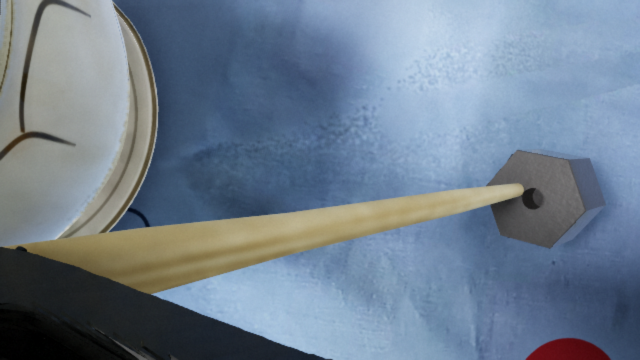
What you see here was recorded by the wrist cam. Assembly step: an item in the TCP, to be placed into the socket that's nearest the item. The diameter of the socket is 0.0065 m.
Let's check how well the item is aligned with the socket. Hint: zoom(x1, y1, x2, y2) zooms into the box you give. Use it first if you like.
zoom(470, 150, 570, 250)
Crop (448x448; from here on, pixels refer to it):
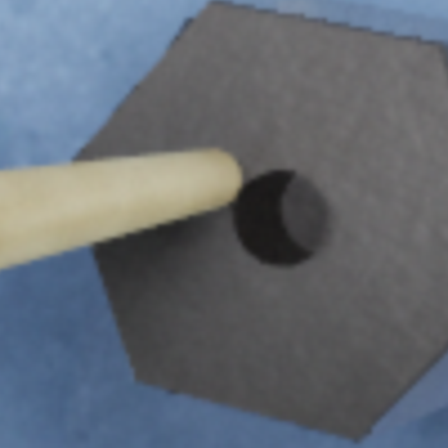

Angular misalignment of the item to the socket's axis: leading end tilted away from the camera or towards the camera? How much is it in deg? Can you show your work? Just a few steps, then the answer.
Leading end at [218, 177]
30 mm back along its center line: [68, 205]
If it were straight, that would be at [51, 204]
The difference has a component of 15.6 px towards the camera
At about 15.97 px/mm, that's 15.6 / 15.97 = 1.0 mm
Its rear end leans asin(1.0 / 30) = 2° that way, so its leading end points away from the camera
=> Away, 2°

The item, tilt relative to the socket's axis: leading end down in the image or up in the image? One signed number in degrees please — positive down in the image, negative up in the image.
-1

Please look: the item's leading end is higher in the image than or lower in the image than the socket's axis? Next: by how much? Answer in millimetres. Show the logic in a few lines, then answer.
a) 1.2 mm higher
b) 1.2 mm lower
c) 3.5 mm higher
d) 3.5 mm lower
Leading end at [218, 177], socket at [281, 218]
Gap along the axis ≈ 0.7 mm
Pushed straight in, it lands at [222, 176]
Its miss has a component of 52.0 px up in the image
Scale that way ≈ 14.84 px/mm
Offset = 52.0 / 14.84 = 3.5 mm
=> c

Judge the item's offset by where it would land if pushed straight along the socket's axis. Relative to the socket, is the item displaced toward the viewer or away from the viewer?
Away from the viewer
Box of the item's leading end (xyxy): [190, 148, 247, 206]
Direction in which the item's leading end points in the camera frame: [0.54, -0.05, 0.84]
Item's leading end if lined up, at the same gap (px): [278, 219]
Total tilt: 2°
